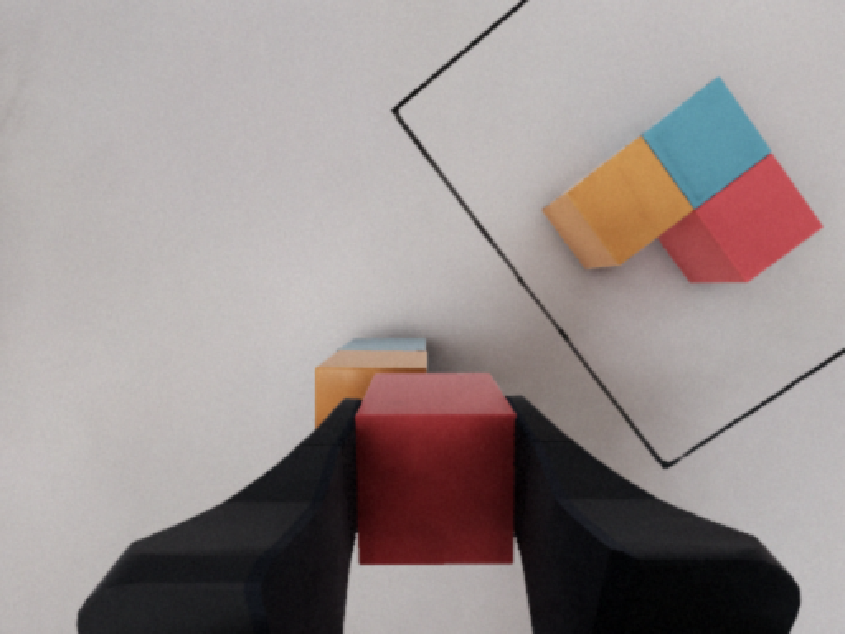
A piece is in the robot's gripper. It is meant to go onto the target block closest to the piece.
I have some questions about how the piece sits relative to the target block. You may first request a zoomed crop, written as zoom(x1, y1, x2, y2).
zoom(270, 204, 700, 634)
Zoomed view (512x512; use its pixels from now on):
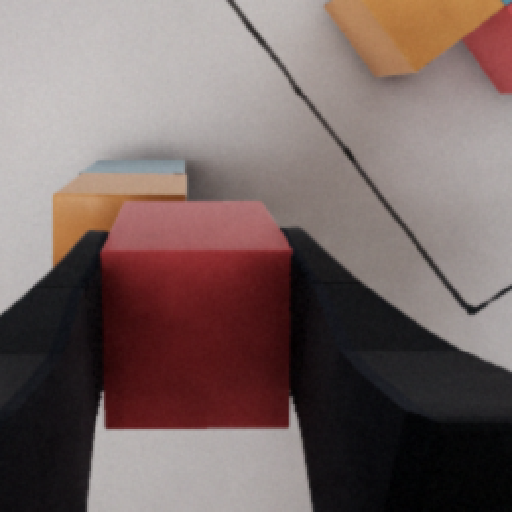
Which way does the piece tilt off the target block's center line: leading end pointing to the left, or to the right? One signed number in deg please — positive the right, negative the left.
-1
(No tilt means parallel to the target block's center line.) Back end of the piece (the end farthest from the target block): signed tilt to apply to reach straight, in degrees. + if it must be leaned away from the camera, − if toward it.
-3°
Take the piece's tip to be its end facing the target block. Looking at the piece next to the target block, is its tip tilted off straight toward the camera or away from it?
Its tip is tilted off toward the camera.
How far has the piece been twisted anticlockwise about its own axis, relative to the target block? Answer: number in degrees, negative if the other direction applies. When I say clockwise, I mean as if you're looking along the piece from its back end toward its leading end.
1
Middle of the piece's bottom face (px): (193,267)
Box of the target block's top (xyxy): [51, 193, 187, 326]
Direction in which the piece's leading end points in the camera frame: [0.00, -0.12, 0.99]
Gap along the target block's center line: 4 mm
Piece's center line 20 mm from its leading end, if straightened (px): (193,295)
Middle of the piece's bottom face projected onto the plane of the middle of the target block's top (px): (193,263)
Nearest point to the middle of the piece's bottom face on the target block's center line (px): (117,264)
